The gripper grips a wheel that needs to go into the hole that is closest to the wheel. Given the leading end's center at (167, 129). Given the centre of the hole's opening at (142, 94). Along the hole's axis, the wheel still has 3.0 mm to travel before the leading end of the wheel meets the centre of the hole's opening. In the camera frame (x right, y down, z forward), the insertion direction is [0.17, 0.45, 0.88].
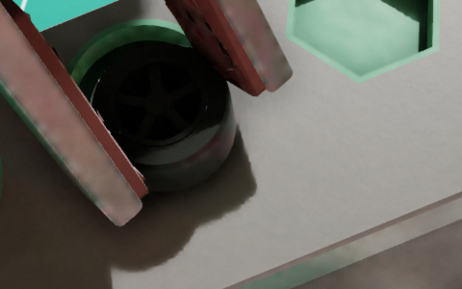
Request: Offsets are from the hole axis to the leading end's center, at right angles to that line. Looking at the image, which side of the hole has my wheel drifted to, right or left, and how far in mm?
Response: Right, 3 mm
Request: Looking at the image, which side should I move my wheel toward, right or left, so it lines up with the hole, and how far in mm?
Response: Left, 3 mm
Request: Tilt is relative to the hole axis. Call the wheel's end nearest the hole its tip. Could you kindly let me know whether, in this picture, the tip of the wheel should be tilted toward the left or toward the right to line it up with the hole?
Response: The tip should be tilted toward the left.
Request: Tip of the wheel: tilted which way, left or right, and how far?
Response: 2.4° to the right
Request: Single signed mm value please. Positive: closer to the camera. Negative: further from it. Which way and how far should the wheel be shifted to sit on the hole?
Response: -9
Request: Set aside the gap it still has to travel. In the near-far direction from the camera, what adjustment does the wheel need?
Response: Move it farther from the camera.
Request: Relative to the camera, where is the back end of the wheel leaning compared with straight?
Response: Away from the camera
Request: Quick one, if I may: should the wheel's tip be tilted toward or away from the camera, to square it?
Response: Away
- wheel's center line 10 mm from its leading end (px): (158, 104)
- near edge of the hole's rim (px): (161, 167)
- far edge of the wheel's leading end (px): (152, 72)
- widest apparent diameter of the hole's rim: 155 px
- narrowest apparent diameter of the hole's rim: 143 px
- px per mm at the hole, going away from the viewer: 5.0
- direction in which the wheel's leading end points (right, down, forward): [0.23, 0.53, 0.81]
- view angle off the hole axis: 22.7°
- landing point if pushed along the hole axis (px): (169, 135)
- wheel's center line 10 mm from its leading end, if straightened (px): (162, 109)
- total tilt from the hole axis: 6.8°
